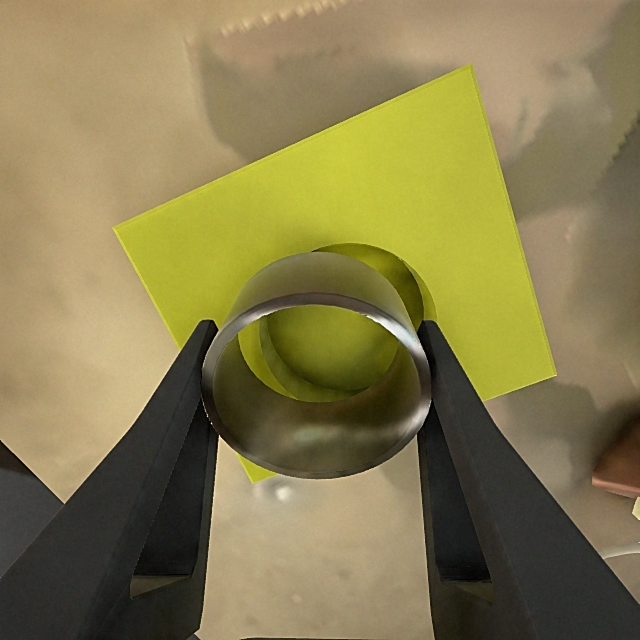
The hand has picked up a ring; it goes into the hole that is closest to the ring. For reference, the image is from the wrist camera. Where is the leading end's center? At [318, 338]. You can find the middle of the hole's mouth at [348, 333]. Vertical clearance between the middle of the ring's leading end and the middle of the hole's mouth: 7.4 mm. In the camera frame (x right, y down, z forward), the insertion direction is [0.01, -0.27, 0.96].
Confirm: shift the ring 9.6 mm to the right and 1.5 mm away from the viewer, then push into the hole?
No. Tilt the ring's tail end 11° toward the viewer, pivoting on its leading end. Then make that move, and push it straight in.
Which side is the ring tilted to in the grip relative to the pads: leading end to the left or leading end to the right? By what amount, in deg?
0°
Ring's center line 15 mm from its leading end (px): [317, 365]
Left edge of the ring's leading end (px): [229, 345]
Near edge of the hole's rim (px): [341, 243]
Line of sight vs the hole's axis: 18°
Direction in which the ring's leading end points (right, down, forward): [0.02, -0.45, 0.89]
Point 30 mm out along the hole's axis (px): [355, 369]
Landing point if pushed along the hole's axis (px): [318, 331]
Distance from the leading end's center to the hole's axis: 9.7 mm
